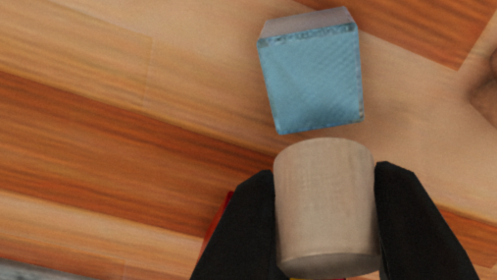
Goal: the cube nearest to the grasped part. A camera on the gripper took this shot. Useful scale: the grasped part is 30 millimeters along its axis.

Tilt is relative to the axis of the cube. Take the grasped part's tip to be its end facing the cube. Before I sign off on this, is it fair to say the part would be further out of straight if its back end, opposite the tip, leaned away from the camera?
Yes

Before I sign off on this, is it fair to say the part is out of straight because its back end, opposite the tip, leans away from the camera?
Yes

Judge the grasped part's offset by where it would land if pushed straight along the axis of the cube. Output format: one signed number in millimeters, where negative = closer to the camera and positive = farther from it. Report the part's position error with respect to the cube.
18.6

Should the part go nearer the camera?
Yes
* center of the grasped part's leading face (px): [323, 163]
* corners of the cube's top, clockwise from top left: [253, 42], [357, 23], [366, 122], [277, 137]
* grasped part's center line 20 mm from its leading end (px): [328, 229]
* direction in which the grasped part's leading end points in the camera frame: [-0.05, -0.87, 0.49]
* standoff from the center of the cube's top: 14.2 mm
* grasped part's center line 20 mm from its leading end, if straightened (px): [328, 208]
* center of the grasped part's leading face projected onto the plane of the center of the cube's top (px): [320, 139]
